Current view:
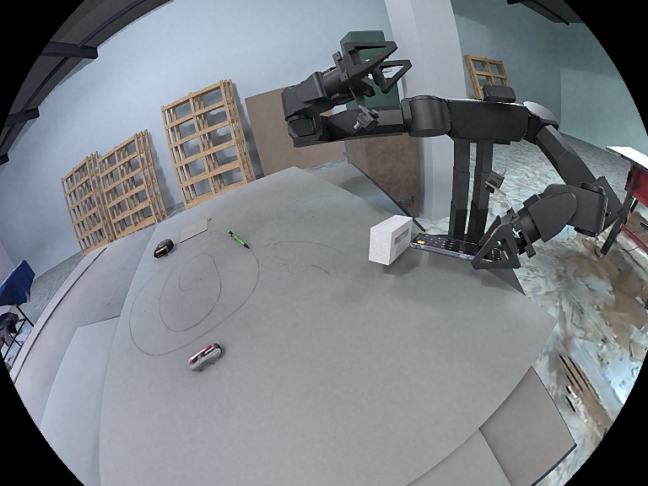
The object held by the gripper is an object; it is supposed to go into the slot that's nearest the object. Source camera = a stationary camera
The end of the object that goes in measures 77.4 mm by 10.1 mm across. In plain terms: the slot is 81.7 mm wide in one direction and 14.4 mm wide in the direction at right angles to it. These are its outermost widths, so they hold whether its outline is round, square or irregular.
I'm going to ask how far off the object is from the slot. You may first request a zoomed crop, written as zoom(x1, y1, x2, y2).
zoom(360, 190, 540, 370)
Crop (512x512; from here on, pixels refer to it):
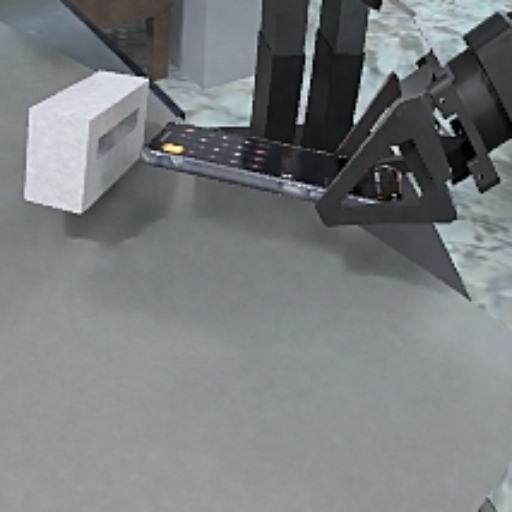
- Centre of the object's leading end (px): [154, 139]
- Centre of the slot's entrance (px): [119, 132]
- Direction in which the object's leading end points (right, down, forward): [-0.79, -0.20, 0.57]
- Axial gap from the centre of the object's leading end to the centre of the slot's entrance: 23 mm
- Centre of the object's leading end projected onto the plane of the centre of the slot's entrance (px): [121, 132]
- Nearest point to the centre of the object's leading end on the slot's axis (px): [152, 139]
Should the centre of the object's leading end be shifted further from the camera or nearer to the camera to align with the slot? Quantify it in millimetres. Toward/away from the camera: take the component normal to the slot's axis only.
Hard to tell from this view: probably between 23 mm nearer and 0 mm. A closer look or another angle would help.
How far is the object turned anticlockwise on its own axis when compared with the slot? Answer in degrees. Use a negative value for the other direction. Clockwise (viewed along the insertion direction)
-1
